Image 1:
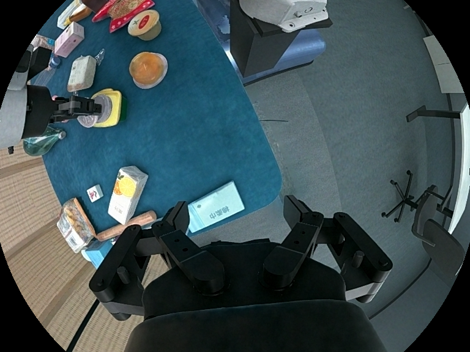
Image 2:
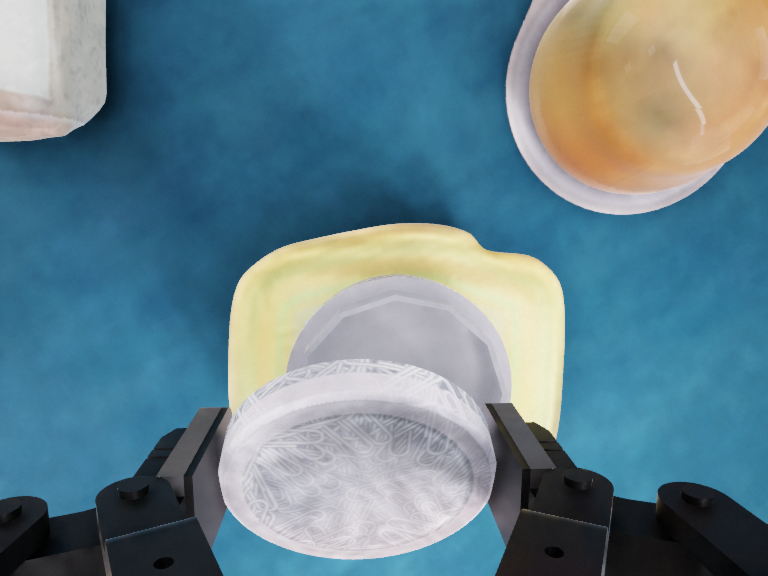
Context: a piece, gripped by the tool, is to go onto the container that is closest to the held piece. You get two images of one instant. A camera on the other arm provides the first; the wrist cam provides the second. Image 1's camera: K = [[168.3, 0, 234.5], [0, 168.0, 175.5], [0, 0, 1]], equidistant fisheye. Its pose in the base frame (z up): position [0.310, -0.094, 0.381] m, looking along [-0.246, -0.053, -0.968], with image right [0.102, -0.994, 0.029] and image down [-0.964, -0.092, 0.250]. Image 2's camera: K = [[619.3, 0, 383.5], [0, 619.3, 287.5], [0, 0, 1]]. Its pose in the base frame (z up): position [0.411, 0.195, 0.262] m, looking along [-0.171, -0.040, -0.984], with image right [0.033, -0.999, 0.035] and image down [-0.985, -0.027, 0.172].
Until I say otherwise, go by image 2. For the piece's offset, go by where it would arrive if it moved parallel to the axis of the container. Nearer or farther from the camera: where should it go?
nearer
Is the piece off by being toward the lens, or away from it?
Away from the lens, 6.3 mm.
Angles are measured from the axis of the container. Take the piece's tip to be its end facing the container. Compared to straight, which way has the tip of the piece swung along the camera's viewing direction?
Toward the camera
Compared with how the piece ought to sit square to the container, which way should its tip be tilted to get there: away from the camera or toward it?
Away from the camera
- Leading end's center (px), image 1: (87, 111)
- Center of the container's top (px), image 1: (96, 108)
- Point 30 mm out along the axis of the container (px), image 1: (86, 107)
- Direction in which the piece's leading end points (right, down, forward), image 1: [-0.01, -0.67, 0.74]
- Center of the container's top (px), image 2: (401, 400)
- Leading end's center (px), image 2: (358, 453)
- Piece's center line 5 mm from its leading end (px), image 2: (358, 471)
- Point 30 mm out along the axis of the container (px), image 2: (409, 450)
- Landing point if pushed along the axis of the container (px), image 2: (358, 427)
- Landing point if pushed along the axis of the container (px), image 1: (92, 112)
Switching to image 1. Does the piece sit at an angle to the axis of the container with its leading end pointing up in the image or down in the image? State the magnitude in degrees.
27° up
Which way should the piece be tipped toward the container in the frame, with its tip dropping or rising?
dropping
